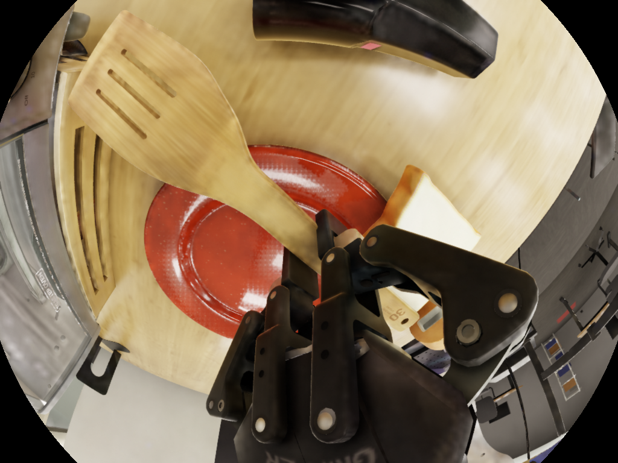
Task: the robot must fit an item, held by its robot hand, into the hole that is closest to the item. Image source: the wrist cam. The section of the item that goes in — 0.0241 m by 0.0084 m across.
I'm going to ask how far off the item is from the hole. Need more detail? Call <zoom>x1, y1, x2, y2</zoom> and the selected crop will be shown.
<zoom>360, 270, 460, 370</zoom>
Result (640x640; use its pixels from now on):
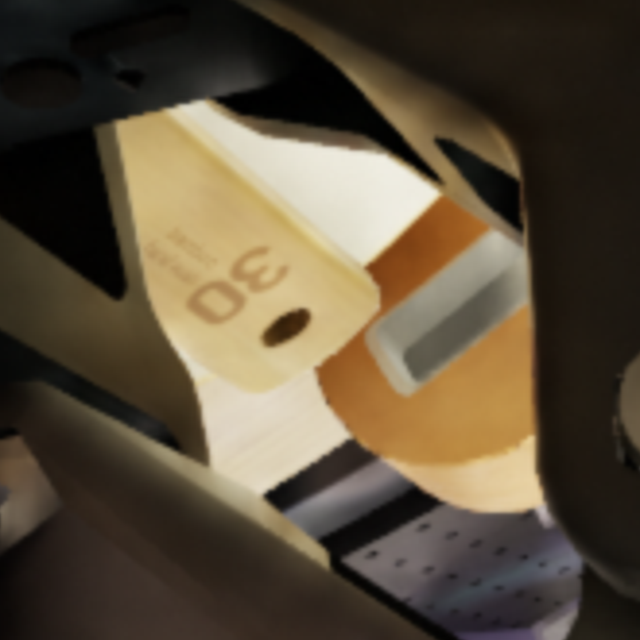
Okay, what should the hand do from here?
Shift the item 18.5 mm right and 4.9 mm up in the image. Then guide it straight in.
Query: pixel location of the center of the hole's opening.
[463, 302]
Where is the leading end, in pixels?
[319, 340]
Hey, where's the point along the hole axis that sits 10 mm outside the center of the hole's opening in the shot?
[444, 280]
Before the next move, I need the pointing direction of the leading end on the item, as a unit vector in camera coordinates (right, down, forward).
[0.68, 0.59, 0.44]
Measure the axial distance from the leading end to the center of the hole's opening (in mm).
21.4
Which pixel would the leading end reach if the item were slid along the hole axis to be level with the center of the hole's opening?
[369, 382]
